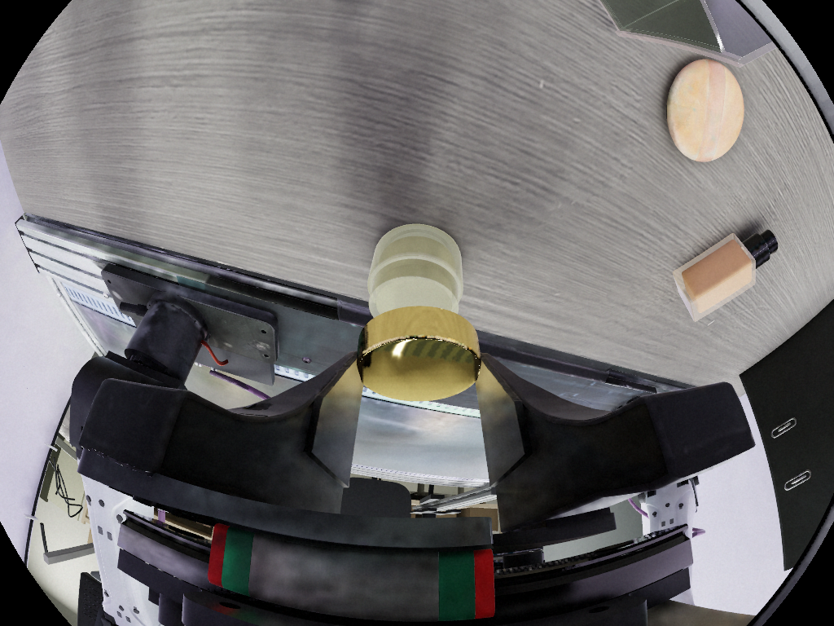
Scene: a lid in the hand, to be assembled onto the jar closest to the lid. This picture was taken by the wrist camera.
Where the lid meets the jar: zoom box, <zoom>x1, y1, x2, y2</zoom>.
<zoom>310, 210, 520, 420</zoom>
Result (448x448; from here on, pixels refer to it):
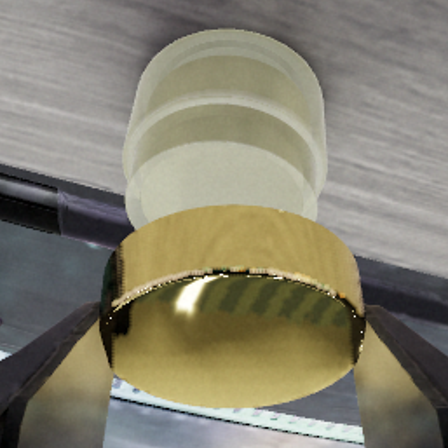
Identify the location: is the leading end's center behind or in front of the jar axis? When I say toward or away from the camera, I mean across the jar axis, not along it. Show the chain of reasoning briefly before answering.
Leading end at (231, 290), jar at (220, 212)
Gap along the axis ≈ 27.3 mm
Pushed straight on, it lands at (237, 196)
Its miss has a component of 16.4 px toward the viewer
Scale that way ≈ 2.73 px/mm
Offset = 16.4 / 2.73 = 6.0 mm
=> In front
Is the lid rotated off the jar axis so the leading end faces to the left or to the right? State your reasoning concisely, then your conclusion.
Leading end at (231, 290)
10 mm back along its center line: (231, 329)
If it were straight, that would be at (228, 329)
The difference has a component of 3.2 px to the right
At about 4.82 px/mm, that's 3.2 / 4.82 = 0.7 mm
Its rear end leans asin(0.7 / 10) = 4° that way, so its leading end points to the left
=> Left
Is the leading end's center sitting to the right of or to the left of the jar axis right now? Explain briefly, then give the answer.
Leading end at (231, 290), jar at (220, 212)
Gap along the axis ≈ 27.3 mm
Pushed straight on, it lands at (237, 196)
Its miss has a component of 15.6 px to the right
Scale that way ≈ 4.09 px/mm
Offset = 15.6 / 4.09 = 3.8 mm
=> Right
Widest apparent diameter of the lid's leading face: 256 px
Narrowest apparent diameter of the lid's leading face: 149 px
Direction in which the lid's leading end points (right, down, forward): [-0.01, -0.75, 0.66]
